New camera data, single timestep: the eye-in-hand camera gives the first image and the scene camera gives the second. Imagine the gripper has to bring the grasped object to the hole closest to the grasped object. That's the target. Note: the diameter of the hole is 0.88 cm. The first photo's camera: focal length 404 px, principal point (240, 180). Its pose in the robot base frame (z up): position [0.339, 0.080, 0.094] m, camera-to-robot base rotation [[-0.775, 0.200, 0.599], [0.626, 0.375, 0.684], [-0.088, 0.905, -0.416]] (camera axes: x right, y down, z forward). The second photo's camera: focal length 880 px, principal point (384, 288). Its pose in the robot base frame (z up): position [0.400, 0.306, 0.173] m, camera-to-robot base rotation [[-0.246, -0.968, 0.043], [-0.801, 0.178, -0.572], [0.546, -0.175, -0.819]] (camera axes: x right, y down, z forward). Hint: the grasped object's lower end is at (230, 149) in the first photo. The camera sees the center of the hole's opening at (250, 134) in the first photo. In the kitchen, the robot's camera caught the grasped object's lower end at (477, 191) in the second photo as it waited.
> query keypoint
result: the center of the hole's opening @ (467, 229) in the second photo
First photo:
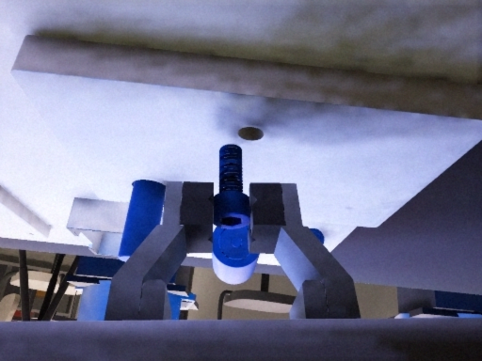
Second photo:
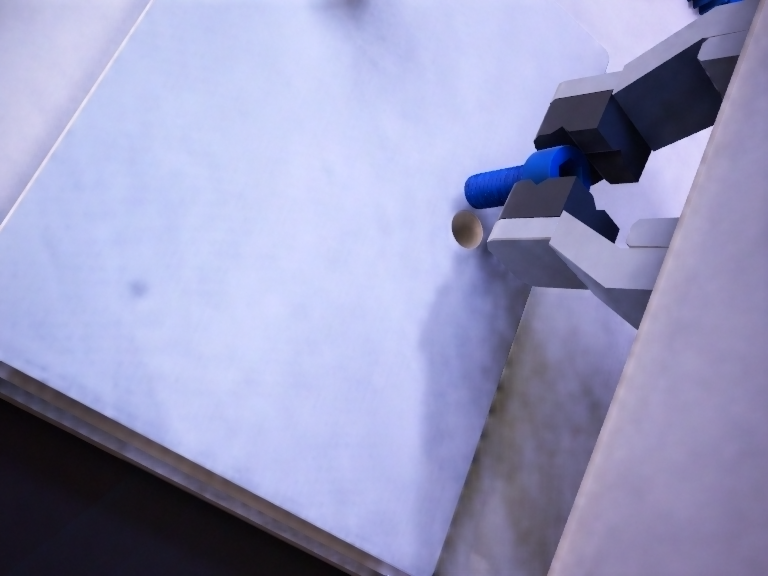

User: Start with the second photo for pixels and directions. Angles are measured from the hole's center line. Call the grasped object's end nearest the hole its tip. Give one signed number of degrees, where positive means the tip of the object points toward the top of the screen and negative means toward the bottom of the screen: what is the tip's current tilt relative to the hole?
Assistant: 8.9
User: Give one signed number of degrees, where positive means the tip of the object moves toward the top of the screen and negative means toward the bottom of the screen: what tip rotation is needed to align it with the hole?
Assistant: -8.9
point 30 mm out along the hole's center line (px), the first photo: (243, 214)
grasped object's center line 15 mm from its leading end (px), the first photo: (230, 186)
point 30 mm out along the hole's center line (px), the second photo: (560, 195)
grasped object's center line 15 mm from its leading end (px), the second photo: (525, 183)
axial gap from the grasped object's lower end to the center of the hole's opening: 5 mm
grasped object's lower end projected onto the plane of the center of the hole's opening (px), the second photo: (464, 197)
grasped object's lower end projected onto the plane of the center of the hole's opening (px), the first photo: (231, 137)
